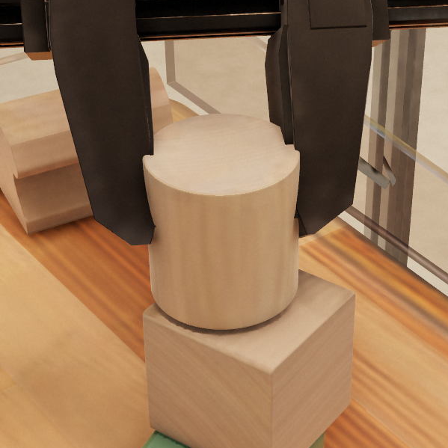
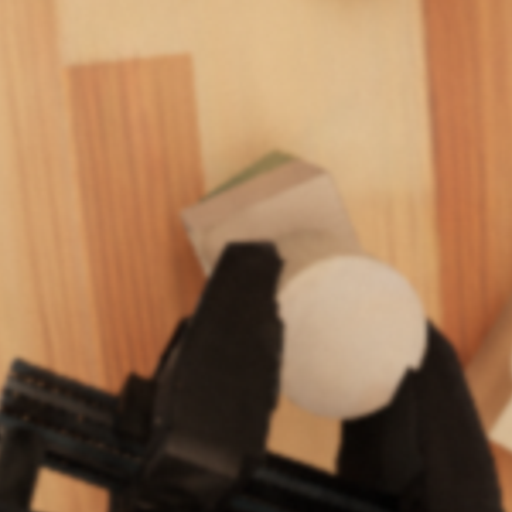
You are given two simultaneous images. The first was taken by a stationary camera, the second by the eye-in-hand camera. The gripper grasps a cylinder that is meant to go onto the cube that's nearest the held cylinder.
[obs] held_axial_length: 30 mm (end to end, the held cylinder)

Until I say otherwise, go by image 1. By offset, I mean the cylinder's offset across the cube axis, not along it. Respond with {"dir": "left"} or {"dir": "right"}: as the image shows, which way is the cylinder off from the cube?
{"dir": "left"}

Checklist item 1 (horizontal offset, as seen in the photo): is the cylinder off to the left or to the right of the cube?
Left

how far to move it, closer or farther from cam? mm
closer, 3.6 mm
